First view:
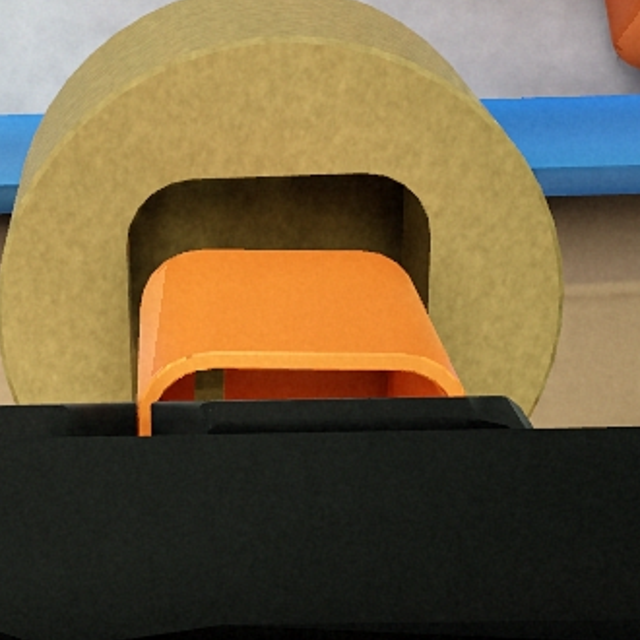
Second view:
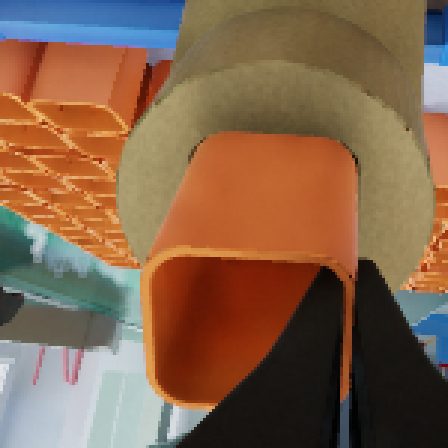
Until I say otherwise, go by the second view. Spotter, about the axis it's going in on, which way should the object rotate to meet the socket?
Counterclockwise
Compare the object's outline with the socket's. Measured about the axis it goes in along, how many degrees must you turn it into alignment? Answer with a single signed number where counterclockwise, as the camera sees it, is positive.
+2 degrees
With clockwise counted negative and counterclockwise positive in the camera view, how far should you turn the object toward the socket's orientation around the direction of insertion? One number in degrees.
+2°
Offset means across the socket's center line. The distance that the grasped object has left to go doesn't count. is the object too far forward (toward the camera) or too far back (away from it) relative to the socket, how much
too far forward, 5.2 mm
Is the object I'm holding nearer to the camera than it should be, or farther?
It's nearer than it should be.
